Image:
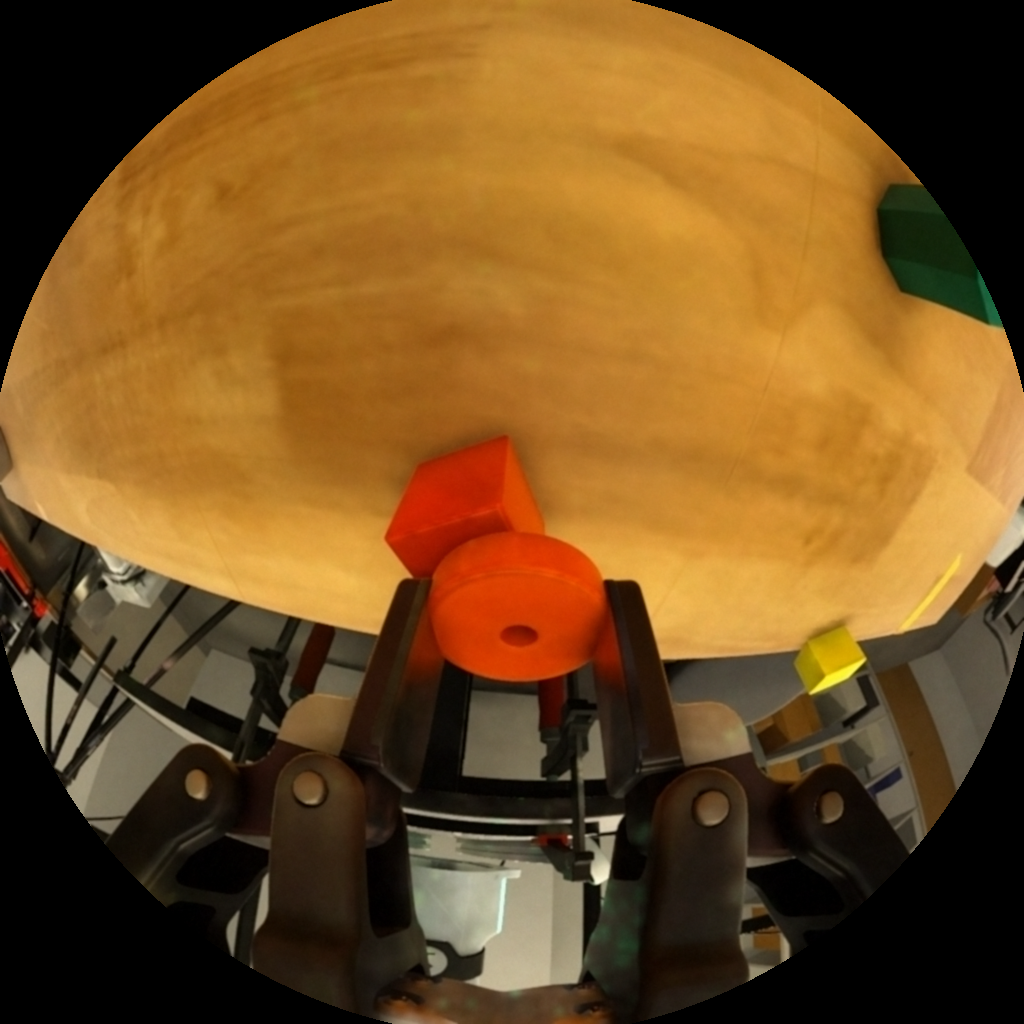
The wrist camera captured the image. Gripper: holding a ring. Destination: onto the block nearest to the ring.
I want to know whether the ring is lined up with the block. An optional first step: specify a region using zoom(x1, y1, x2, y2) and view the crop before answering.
zoom(300, 320, 690, 710)
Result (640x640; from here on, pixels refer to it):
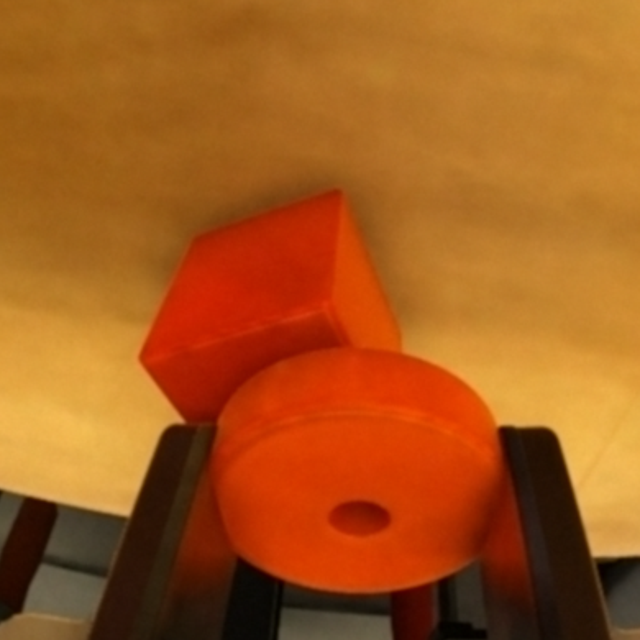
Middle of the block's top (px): x=278, y=420
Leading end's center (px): x=357, y=457
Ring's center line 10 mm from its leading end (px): x=355, y=519
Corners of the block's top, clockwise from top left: x=131, y=358, x=329, y=301, x=411, y=470, x=244, y=501
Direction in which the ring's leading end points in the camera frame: [0.04, -0.56, 0.83]
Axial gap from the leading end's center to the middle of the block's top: 5.9 mm
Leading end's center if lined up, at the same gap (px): x=273, y=452
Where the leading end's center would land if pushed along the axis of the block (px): x=358, y=424
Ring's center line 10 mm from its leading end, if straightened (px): x=355, y=521
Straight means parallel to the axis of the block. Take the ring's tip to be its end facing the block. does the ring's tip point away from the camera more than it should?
yes
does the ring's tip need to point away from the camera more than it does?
no
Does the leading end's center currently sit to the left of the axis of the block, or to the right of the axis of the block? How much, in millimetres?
Right, 11.0 mm
